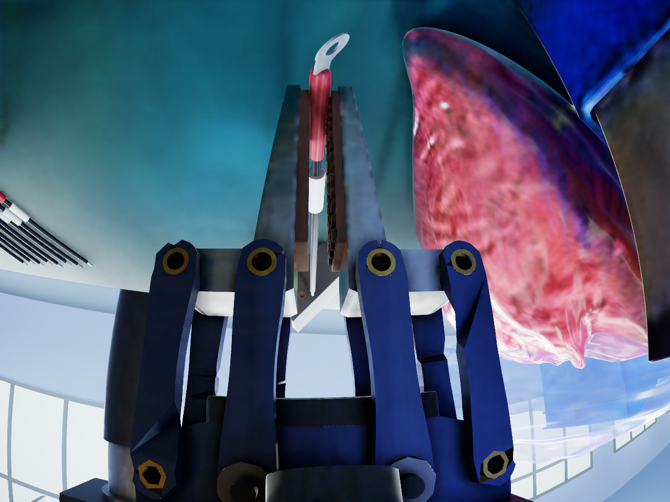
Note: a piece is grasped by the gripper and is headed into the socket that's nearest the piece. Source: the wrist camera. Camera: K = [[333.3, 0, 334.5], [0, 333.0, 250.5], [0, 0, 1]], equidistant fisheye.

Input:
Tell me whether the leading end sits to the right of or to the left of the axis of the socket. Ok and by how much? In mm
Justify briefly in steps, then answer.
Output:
Leading end at (312, 294), socket at (302, 294)
Gap along the axis ≈ 1.7 mm
Pushed straight in, it lands at (312, 295)
Its miss has a component of 10.3 px to the right
Scale that way ≈ 1.28 px/mm
Offset = 10.3 / 1.28 = 8.0 mm
Answer: 8.0 mm right
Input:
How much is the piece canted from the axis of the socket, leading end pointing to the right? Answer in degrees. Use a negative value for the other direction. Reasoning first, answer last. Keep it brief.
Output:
Leading end at (312, 294)
50 mm back along its center line: (313, 268)
If it were straight, that would be at (307, 268)
The difference has a component of 5.1 px to the right
At about 1.56 px/mm, that's 5.1 / 1.56 = 3.3 mm
Its tail end leans asin(3.3 / 50) = 4° that way, so its leading end points to the left
Answer: -4
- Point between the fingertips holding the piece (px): (318, 116)
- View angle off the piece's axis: 19°
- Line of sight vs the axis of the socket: 20°
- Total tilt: 4°
